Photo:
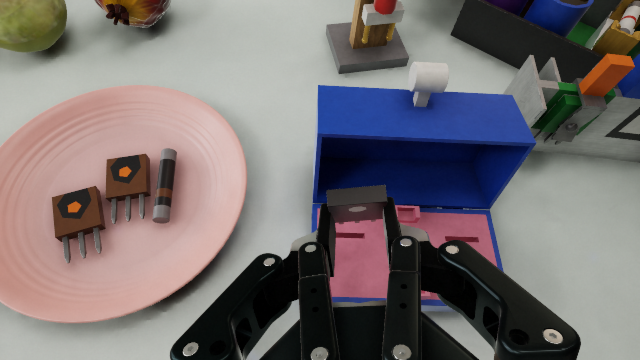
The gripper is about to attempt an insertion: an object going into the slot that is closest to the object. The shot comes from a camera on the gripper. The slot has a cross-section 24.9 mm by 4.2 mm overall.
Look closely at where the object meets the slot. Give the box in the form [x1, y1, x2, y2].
[280, 150, 410, 280]
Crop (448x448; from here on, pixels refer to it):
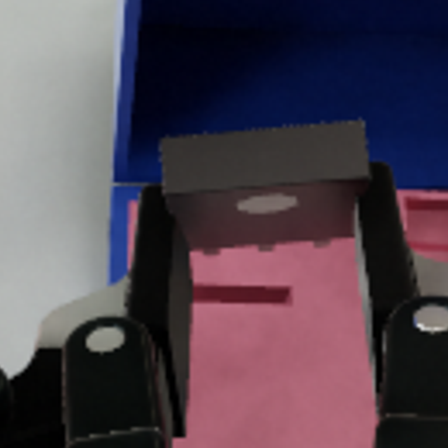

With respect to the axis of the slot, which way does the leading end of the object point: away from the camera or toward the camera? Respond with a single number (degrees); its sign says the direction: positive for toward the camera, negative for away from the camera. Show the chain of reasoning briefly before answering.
If it were straight, the object would be seen about 24° from end-on
It's seen about 14° from end-on
Its upper end leans 24 - 14 = 10° toward the camera, so its leading end points away from the camera
Final answer: -10

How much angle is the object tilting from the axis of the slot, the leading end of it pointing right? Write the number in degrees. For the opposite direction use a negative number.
5

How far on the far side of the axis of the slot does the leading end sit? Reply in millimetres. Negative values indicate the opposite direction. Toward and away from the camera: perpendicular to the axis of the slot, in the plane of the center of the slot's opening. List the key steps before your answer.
Leading end at (265, 248), slot at (232, 294)
Gap along the axis ≈ 34.5 mm
Pushed straight in, it lands at (242, 313)
Its miss has a component of 15.1 px toward the camera
Scale that way ≈ 4.48 px/mm
Offset = 15.1 / 4.48 = 3.4 mm
Final answer: -3.4

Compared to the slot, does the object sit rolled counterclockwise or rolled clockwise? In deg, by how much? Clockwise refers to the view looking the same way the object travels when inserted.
counterclockwise, 4 degrees

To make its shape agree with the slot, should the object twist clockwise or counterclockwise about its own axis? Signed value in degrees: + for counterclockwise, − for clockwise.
-4
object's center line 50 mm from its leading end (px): (264, 165)
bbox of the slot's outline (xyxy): [173, 282, 292, 305]
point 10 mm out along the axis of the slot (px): (238, 276)
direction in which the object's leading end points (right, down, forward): [0.10, 0.35, 0.93]
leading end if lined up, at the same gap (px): (254, 227)
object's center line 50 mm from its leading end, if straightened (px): (312, 119)
